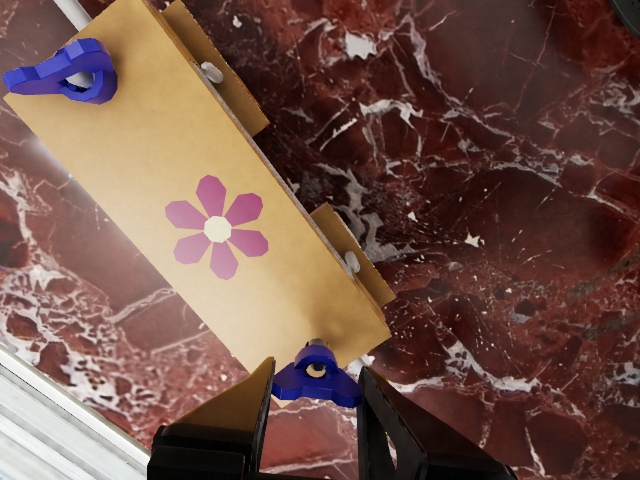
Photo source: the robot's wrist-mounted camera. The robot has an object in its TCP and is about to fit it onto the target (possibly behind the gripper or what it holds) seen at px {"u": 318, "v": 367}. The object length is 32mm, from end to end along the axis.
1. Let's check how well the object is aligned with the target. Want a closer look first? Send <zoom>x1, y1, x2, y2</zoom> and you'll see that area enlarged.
<zoom>270, 320, 370, 420</zoom>
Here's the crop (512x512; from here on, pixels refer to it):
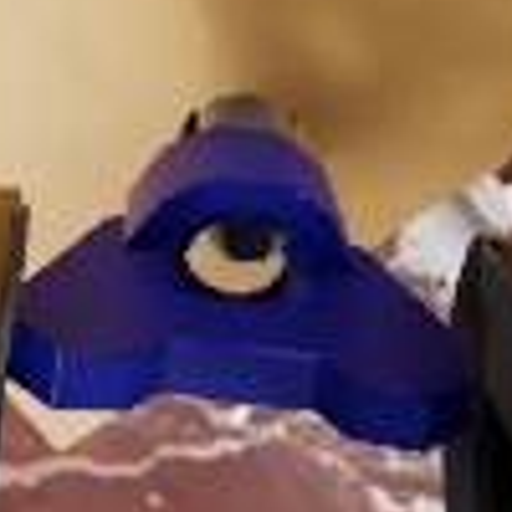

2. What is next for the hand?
Swing the object's back end 9° farther from the camera, pivoting on its leading end. Shift the object 2 mm right and 3 mm farther from the camera. Then push it straight on.

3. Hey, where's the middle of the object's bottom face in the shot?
(231, 230)

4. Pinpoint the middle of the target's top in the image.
(248, 241)

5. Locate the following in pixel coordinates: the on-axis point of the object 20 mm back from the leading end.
(237, 331)

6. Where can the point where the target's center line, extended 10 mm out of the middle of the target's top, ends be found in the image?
(252, 304)

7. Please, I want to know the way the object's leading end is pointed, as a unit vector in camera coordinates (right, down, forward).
[-0.04, -0.09, 0.99]

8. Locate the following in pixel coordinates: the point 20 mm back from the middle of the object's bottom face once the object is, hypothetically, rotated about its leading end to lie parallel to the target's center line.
(239, 364)

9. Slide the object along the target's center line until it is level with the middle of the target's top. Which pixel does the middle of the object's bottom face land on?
(231, 218)
